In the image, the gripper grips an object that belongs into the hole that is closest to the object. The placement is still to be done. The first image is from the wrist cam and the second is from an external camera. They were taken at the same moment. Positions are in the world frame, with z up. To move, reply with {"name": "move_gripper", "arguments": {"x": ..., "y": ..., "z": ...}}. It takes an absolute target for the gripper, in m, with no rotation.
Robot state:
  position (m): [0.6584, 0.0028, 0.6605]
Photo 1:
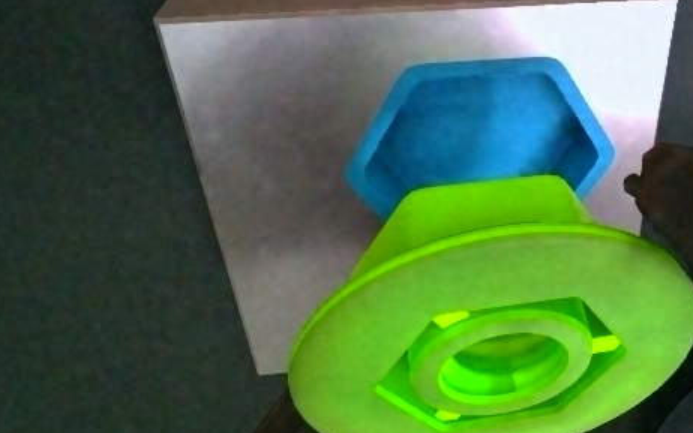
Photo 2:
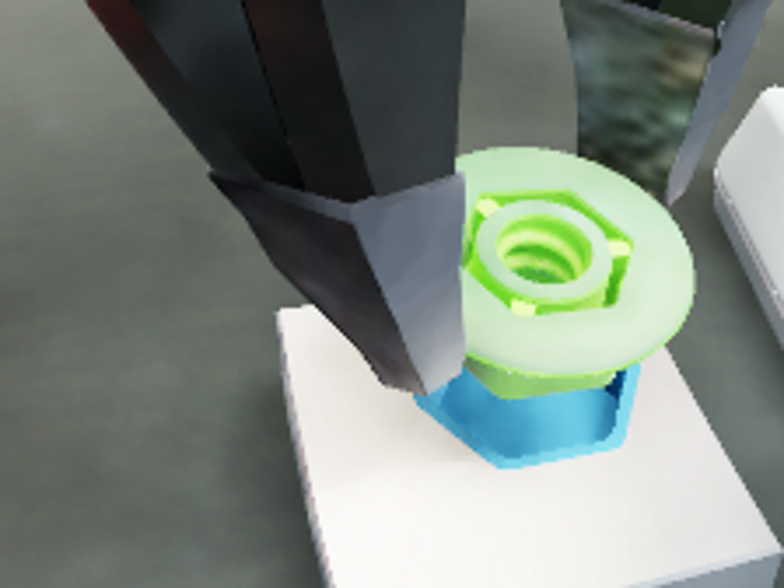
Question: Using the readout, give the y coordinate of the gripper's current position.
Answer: 0.0028
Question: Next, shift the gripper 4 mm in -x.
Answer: {"name": "move_gripper", "arguments": {"x": 0.6544, "y": 0.0028, "z": 0.6605}}
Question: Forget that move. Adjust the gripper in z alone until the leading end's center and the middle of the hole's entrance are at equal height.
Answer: {"name": "move_gripper", "arguments": {"x": 0.6584, "y": 0.0028, "z": 0.6477}}
